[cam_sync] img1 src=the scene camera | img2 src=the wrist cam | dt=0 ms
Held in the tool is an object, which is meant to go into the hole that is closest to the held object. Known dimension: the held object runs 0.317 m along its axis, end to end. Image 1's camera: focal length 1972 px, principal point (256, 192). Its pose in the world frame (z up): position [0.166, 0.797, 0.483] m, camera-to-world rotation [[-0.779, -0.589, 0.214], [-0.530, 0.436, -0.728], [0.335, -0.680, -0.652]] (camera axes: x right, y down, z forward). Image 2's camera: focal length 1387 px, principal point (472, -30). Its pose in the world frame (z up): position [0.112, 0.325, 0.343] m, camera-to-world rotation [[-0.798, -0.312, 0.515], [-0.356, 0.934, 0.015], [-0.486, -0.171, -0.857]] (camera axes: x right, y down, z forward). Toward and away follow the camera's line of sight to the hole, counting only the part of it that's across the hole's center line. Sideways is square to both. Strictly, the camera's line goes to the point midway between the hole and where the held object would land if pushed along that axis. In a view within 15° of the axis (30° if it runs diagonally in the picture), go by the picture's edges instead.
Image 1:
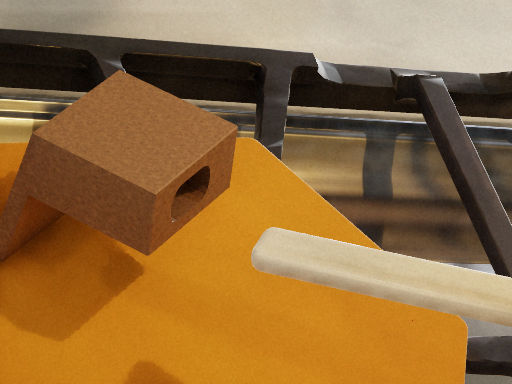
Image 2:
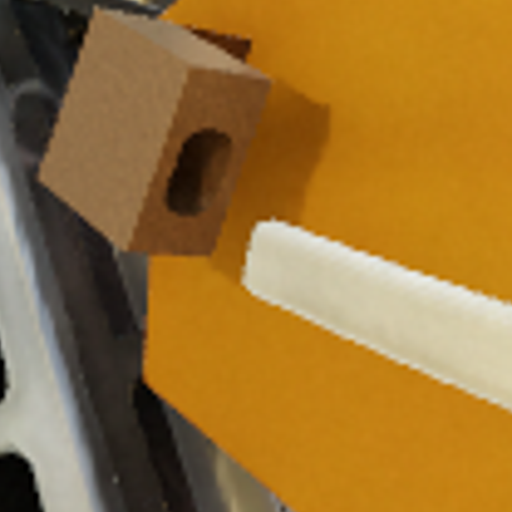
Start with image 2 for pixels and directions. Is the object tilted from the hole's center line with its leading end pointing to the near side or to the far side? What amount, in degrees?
Far side, 11.0 degrees
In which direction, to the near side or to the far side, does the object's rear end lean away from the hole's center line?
Near side
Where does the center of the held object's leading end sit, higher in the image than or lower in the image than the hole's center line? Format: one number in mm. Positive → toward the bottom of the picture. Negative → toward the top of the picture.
6.4
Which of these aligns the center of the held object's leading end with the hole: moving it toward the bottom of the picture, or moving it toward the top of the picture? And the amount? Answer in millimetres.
Up, 6.4 mm
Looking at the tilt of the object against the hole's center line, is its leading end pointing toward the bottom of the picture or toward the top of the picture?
Down
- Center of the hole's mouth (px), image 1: (190, 193)
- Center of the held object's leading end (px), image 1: (256, 246)
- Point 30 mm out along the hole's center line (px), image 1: (277, 237)
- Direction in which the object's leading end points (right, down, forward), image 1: [-0.94, -0.21, 0.28]
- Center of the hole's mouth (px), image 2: (199, 172)
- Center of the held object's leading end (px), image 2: (259, 254)
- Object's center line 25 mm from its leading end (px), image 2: (325, 280)
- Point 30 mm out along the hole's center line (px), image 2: (275, 226)
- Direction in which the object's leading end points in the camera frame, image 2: [-0.63, -0.04, 0.78]
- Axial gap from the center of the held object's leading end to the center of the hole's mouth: 27.5 mm
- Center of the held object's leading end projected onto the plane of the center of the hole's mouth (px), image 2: (190, 203)
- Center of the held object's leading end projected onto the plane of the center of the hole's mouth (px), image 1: (176, 206)
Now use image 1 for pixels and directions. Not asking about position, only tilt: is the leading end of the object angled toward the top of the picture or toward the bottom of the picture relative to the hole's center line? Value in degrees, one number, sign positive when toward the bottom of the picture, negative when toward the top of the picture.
13.0
